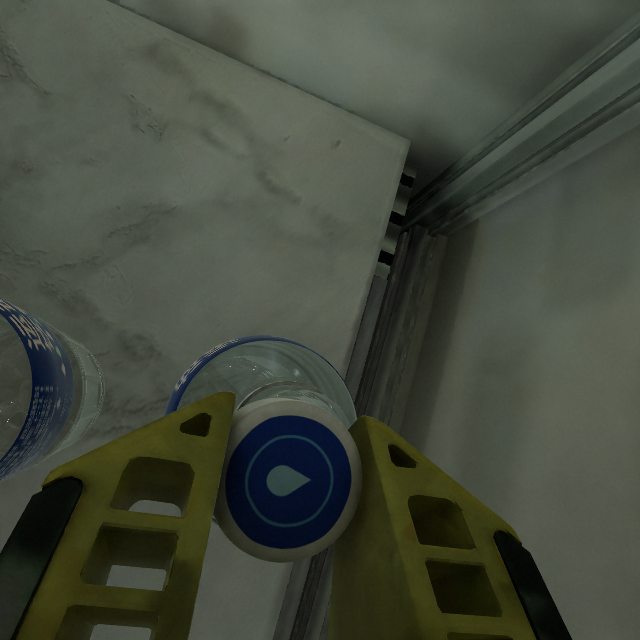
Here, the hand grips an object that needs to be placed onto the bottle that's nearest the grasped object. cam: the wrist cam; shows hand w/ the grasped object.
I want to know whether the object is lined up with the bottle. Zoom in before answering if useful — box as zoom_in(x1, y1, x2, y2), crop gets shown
zoom_in(70, 300, 400, 630)
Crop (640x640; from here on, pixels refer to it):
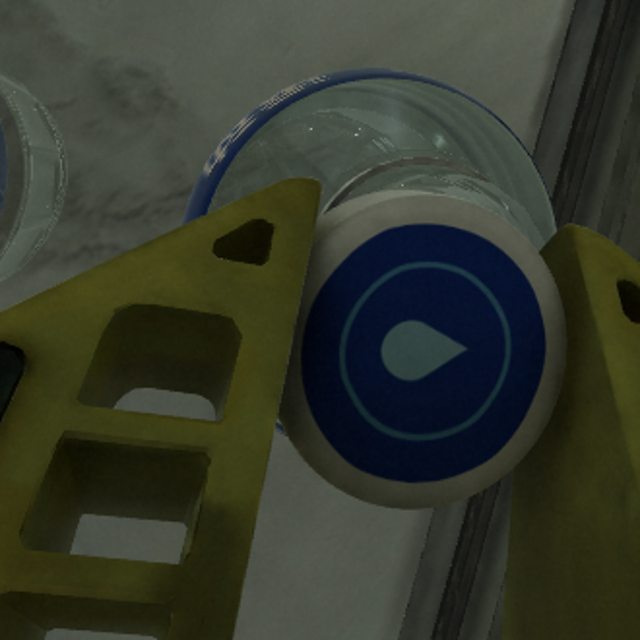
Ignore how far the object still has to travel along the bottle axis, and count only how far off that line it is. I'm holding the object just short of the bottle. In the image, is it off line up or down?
down
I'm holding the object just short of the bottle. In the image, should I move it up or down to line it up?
up
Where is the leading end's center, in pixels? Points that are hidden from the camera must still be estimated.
(399, 327)
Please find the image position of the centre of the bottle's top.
(447, 286)
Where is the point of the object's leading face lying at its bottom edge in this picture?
(397, 471)
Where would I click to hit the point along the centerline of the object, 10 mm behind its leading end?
(416, 341)
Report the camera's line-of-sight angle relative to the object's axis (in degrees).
13
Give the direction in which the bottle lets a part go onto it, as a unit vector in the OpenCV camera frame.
[-0.27, 0.14, 0.95]
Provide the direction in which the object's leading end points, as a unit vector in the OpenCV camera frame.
[-0.26, 0.14, 0.95]
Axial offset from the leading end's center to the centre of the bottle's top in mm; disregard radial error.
Can't tell exactly from nearly end-on: about 0 to 4 mm. A side view would help.
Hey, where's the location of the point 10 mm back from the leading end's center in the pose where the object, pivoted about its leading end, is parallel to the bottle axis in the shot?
(417, 341)
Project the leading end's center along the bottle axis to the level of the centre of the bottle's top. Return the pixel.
(396, 325)
